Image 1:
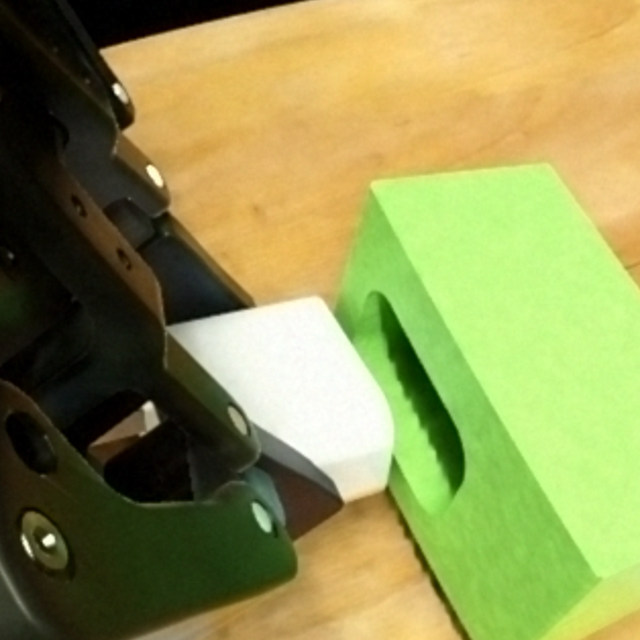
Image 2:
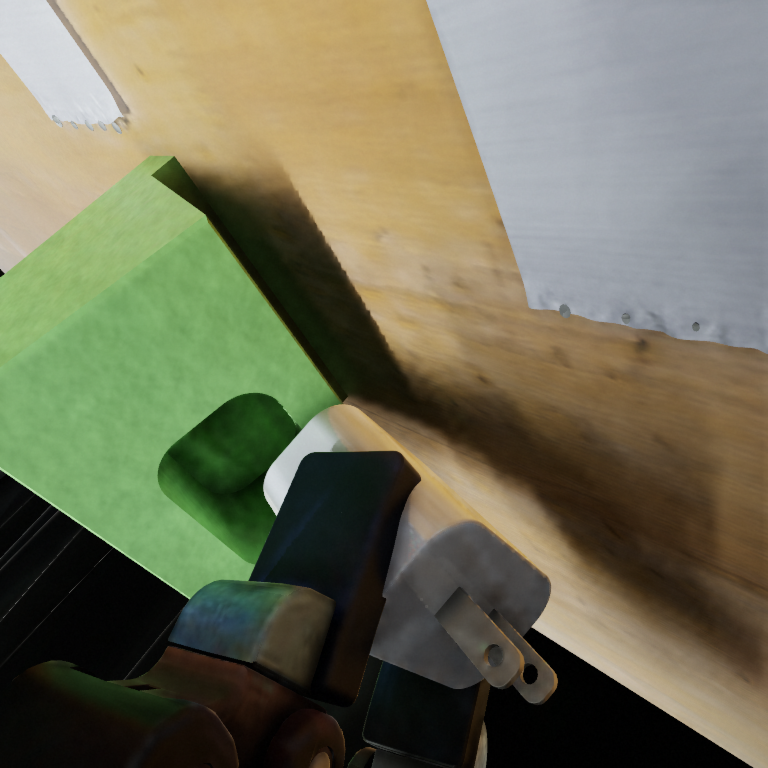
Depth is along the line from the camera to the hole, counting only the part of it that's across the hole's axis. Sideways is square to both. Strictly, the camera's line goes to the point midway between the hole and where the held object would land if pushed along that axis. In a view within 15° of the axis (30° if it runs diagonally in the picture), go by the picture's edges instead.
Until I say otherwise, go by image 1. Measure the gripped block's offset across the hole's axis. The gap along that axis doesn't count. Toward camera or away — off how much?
19.7 mm away from the camera.
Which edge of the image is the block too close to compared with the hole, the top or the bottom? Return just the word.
top
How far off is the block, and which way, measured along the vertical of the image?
5.0 mm toward the top
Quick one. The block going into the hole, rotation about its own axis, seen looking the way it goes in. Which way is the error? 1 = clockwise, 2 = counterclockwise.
2
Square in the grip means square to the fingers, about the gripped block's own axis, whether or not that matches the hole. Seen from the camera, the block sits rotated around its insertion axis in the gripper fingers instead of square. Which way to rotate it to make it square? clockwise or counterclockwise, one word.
clockwise
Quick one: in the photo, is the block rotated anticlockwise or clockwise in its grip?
It's rotated anticlockwise in its grip.
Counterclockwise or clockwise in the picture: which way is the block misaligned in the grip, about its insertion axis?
counterclockwise
